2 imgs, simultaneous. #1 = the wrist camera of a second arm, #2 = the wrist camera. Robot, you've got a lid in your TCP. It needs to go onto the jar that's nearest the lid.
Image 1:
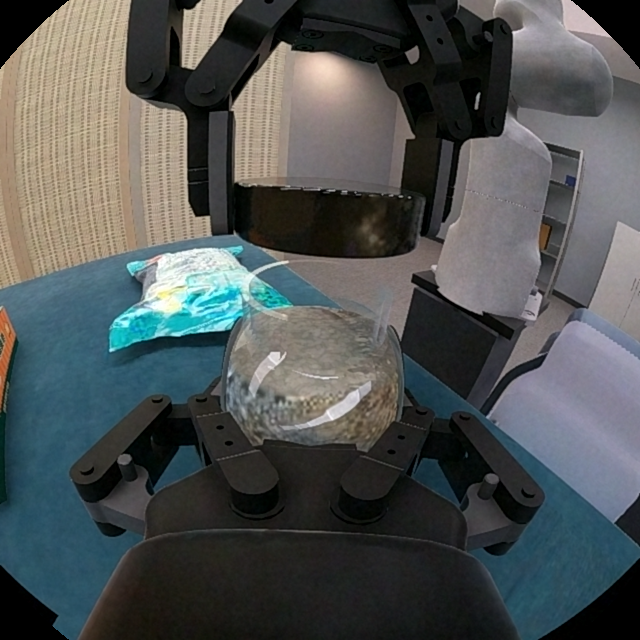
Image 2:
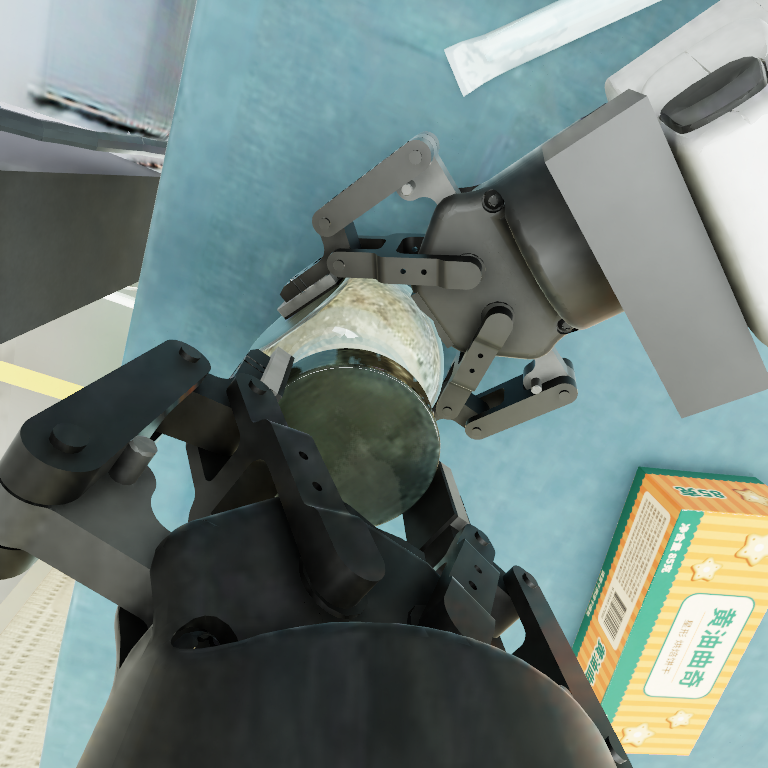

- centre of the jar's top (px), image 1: [317, 284]
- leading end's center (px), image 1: [327, 229]
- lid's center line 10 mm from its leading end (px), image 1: [329, 202]
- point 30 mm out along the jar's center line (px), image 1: [323, 208]
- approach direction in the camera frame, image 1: [-0.07, 0.85, 0.52]
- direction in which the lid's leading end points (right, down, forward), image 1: [-0.06, 0.85, 0.52]
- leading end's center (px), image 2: [346, 431]
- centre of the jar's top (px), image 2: [346, 412]
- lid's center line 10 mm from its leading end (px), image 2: [346, 443]
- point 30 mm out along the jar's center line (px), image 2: [345, 447]
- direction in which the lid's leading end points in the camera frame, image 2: [-0.06, -0.37, 0.93]
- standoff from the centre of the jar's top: 23 mm
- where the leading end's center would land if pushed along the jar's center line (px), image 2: [347, 406]
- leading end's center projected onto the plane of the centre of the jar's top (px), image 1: [322, 286]
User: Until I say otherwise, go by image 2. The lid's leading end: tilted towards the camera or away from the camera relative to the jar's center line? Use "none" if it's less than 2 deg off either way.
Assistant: none
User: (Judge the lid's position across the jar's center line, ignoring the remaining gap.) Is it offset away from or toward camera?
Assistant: Toward
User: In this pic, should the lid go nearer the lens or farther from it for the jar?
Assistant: Farther
